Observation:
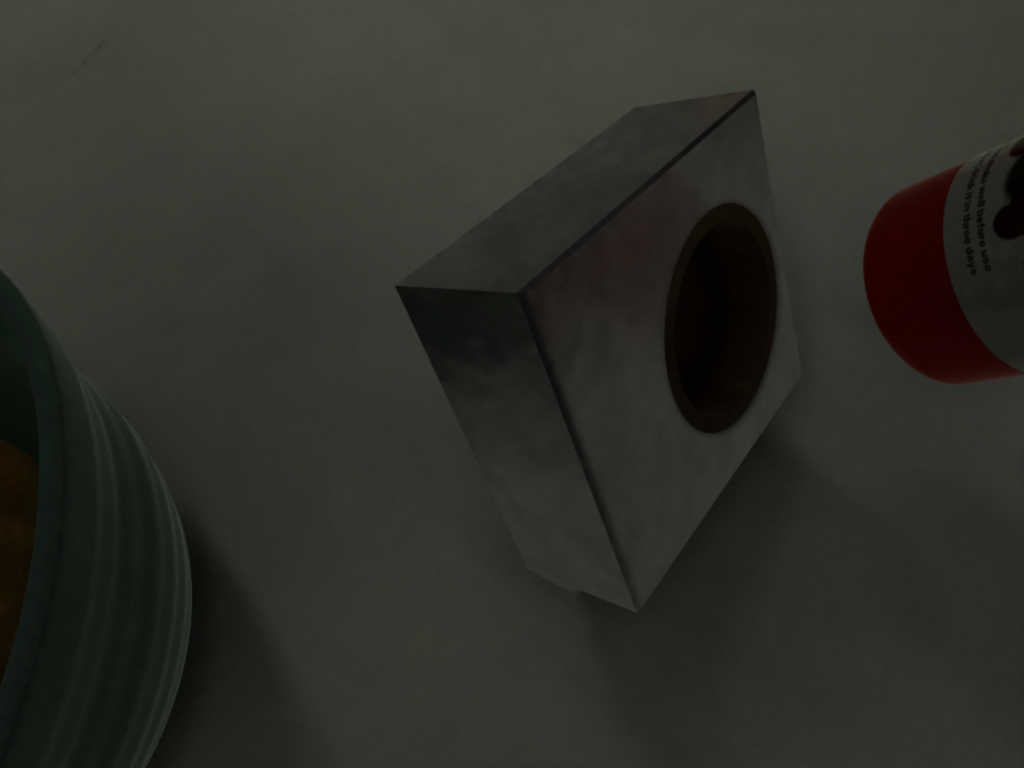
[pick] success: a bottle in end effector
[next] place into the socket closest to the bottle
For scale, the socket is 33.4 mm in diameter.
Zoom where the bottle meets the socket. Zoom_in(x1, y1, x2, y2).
zoom_in(444, 10, 1024, 590)
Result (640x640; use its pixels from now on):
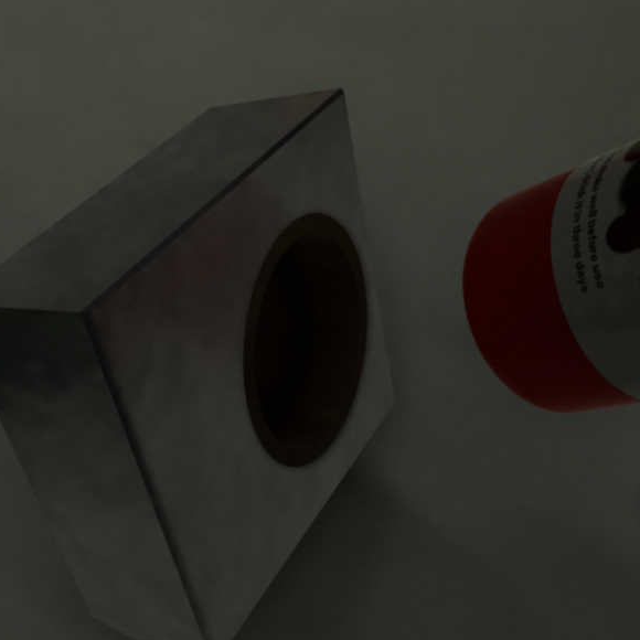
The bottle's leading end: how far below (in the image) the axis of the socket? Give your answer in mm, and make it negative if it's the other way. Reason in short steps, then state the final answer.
Leading end at (529, 308), socket at (311, 342)
Gap along the axis ≈ 26.7 mm
Pushed straight in, it lands at (352, 301)
Its miss has a component of 42.8 px up in the image
Scale that way ≈ 6.29 px/mm
Offset = 42.8 / 6.29 = 6.8 mm
Answer: -6.8
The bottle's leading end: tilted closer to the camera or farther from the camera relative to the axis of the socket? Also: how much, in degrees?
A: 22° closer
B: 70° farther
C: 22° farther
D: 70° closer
C
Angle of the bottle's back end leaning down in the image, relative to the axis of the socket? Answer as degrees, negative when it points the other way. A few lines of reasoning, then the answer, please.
Leading end at (529, 308)
10 mm back along its center line: (598, 288)
If it were straight, that would be at (611, 311)
The difference has a component of 21.7 px up in the image
At about 7.6 px/mm, that's 21.7 / 7.6 = 2.9 mm
Its back end leans asin(2.9 / 10) = 17° that way, so its leading end points down in the image
Answer: -17
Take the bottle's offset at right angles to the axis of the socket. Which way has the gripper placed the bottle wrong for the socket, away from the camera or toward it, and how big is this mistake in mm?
Away from the camera, 12.8 mm.
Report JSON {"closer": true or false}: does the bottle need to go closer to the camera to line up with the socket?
{"closer": true}
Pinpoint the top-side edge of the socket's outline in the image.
(321, 232)
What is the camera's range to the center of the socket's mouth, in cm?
13.3 cm
